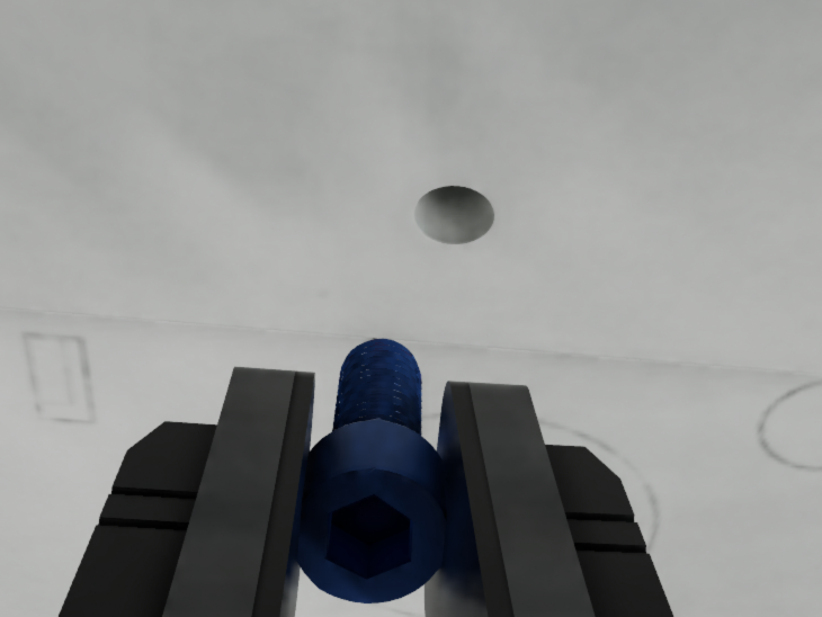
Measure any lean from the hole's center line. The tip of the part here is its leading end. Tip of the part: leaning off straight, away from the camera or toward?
Away
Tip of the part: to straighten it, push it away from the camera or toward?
Toward
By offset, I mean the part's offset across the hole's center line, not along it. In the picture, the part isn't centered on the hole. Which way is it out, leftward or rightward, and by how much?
Leftward, 6.8 mm
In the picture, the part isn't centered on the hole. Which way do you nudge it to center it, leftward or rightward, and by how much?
Rightward, 6.8 mm
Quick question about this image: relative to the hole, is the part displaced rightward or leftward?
It's displaced leftward.
